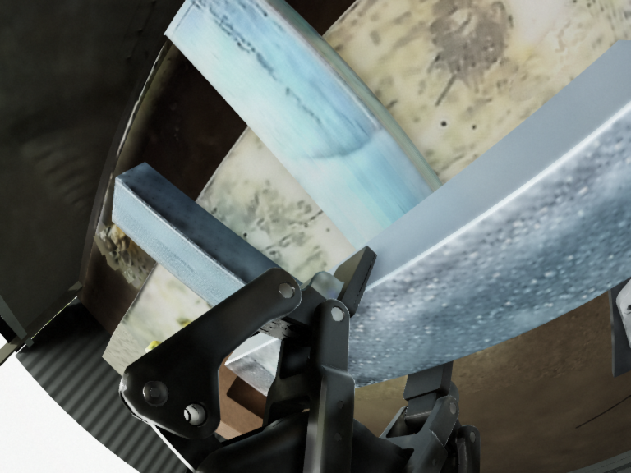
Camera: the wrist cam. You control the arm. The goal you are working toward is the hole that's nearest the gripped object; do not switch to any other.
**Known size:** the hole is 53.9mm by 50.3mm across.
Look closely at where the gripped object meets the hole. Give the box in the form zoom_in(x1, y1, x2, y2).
zoom_in(90, 133, 430, 473)
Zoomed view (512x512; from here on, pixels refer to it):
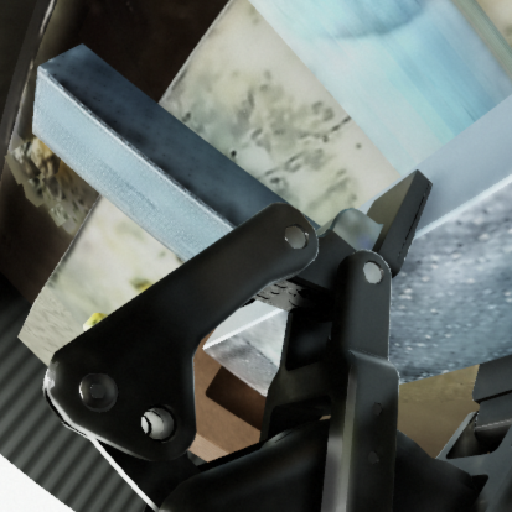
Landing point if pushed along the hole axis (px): (246, 357)
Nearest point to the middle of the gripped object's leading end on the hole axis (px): (281, 375)
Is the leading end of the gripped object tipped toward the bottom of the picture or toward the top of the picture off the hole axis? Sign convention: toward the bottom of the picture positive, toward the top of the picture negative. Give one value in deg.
-6.9
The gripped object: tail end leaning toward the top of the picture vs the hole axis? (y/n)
No
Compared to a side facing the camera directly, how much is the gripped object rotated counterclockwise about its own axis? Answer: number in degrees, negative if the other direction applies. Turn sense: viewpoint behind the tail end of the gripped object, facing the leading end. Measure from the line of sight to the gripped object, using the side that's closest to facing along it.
31.8
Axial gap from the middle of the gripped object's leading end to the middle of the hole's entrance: 25.5 mm
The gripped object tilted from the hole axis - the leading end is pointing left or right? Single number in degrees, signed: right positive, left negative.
-2.9
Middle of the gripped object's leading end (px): (264, 344)
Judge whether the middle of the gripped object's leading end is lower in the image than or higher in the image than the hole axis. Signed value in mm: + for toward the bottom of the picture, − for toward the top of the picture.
-15.9
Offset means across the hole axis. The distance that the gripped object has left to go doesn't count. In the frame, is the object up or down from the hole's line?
It's up from the line in the frame.
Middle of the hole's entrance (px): (263, 386)
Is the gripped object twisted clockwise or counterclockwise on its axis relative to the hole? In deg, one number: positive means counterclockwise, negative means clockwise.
-1.1
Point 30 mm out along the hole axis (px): (285, 373)
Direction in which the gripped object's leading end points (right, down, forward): [-0.56, 0.50, 0.66]
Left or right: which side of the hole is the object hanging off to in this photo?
left
